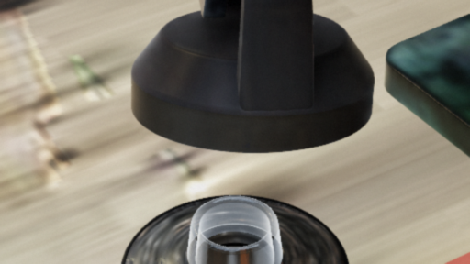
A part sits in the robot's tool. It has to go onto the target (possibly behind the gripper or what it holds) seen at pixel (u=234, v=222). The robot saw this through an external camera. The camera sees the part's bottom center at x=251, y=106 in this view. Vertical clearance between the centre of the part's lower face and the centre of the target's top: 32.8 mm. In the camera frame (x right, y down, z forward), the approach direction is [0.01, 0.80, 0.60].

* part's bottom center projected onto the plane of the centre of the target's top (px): x=251, y=186
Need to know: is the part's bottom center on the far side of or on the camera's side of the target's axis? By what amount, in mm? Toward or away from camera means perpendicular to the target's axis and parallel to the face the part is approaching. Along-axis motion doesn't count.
far side, 18.1 mm
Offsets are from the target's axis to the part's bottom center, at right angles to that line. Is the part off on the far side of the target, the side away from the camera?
Yes
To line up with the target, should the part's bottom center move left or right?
left
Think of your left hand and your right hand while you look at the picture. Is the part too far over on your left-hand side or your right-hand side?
It's too far over on the right-hand side.
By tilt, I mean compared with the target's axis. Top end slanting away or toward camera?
away
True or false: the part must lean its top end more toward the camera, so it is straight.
True
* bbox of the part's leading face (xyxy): [131, 66, 371, 153]
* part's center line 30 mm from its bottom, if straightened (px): x=251, y=27
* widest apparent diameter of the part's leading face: 240 px
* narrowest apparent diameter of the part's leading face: 88 px
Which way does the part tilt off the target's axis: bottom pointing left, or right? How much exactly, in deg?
left, 1.4°
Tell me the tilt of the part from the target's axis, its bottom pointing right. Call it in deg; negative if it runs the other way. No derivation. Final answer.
-1.4
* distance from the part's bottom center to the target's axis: 18.9 mm
